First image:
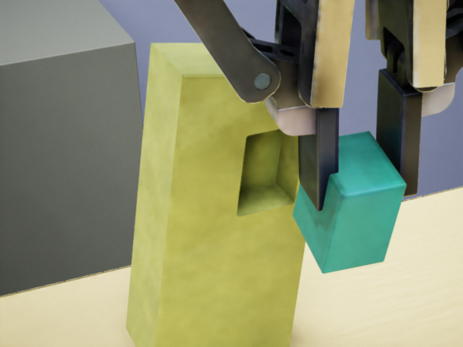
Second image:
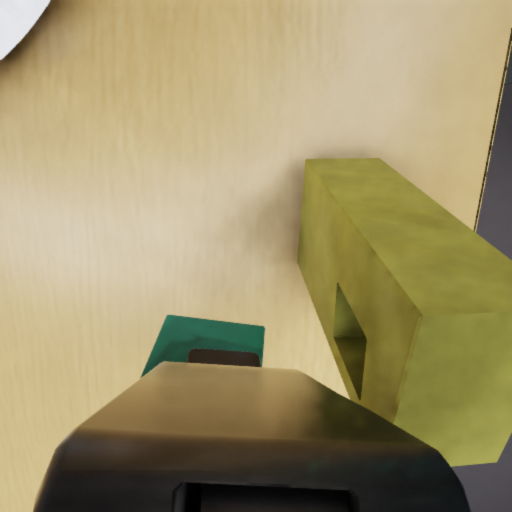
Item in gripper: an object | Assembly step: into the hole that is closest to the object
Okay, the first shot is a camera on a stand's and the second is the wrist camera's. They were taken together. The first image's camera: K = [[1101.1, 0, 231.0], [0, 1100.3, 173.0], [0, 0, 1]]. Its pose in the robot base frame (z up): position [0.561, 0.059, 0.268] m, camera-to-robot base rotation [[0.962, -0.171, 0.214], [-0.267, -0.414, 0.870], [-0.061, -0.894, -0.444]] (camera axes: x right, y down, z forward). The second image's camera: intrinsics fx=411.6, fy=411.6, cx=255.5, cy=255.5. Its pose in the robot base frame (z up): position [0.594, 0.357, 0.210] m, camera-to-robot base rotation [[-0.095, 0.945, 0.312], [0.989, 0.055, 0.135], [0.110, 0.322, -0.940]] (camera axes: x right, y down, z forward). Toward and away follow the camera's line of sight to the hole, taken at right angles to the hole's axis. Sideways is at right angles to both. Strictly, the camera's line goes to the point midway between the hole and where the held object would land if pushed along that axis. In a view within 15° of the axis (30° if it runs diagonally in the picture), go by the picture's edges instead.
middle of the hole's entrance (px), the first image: [270, 170]
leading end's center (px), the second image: [259, 385]
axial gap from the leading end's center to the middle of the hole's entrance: 32.3 mm
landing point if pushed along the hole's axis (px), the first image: [292, 138]
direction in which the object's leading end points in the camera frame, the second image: [0.99, 0.11, -0.02]
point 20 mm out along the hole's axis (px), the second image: [291, 340]
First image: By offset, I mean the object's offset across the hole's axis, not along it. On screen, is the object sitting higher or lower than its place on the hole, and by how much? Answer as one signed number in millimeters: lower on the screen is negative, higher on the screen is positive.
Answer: +14.0 mm
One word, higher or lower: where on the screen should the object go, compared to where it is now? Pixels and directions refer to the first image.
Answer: lower
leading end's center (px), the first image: [330, 173]
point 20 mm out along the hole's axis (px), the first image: [292, 193]
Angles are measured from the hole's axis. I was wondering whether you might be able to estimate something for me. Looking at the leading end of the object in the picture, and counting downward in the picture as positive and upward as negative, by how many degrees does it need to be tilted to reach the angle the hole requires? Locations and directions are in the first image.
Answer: +9.9°
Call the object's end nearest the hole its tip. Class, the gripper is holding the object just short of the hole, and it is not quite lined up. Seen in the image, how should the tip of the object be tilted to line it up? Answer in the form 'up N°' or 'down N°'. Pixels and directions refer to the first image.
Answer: down 9.9°
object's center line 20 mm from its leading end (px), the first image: [350, 206]
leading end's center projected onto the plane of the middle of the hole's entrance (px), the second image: [356, 378]
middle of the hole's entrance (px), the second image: [347, 337]
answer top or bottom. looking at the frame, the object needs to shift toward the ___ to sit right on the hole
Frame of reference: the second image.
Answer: top
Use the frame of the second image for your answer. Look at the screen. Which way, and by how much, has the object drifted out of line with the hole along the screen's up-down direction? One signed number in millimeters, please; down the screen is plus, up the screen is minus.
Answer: +13.7 mm
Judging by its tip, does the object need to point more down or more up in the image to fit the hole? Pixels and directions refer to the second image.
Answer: up
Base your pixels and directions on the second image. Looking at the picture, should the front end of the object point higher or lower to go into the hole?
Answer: higher
